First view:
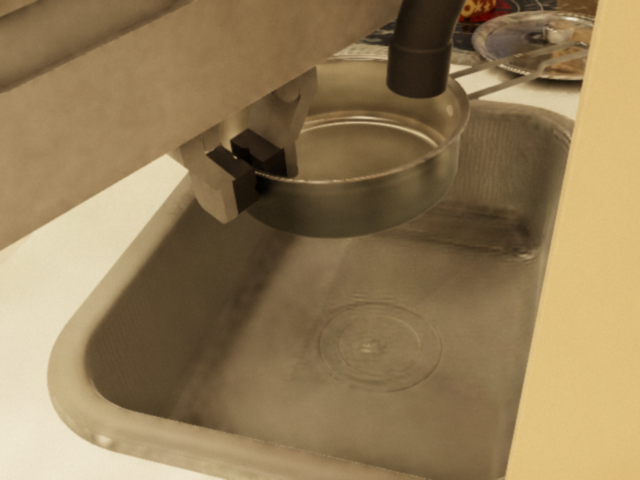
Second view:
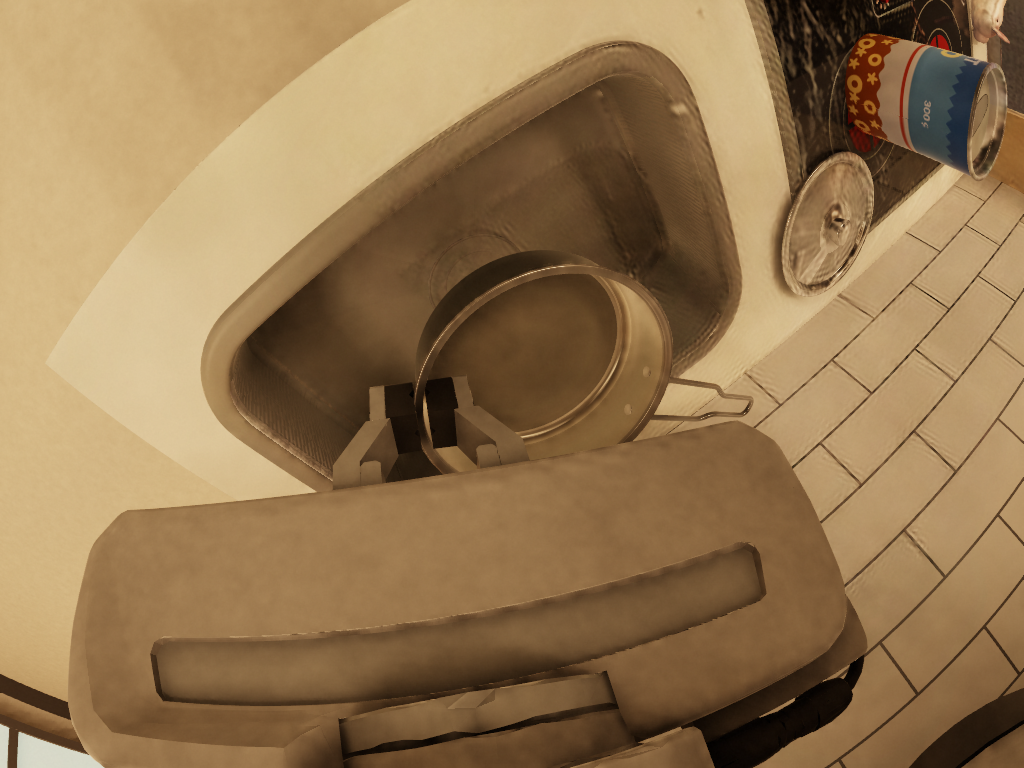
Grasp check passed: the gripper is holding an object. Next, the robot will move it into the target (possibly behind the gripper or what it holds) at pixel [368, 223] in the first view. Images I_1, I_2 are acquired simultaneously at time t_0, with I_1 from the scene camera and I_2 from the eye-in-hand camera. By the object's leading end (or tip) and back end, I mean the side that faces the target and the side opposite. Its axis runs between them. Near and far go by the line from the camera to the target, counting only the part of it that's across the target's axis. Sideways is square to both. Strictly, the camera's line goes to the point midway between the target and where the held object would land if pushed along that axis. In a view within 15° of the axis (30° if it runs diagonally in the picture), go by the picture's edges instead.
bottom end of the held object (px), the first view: [343, 175]
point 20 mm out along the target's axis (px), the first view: [368, 182]
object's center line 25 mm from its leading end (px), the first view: [338, 119]
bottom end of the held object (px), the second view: [526, 353]
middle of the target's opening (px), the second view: [517, 342]
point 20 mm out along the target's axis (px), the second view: [535, 367]
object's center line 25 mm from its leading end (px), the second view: [549, 390]
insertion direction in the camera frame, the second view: [-0.35, -0.58, 0.74]
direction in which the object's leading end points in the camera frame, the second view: [-0.30, -0.56, 0.77]
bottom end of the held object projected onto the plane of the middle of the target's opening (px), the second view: [507, 326]
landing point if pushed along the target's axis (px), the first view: [344, 220]
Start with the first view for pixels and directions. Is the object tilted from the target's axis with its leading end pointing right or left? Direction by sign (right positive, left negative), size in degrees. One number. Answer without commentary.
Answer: 3
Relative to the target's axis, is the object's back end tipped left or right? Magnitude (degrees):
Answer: left, 3°
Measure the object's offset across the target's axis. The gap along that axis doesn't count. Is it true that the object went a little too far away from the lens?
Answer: Yes
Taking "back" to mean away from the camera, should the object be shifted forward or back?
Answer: forward
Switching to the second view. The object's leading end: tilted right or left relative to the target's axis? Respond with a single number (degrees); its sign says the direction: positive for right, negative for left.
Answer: 2
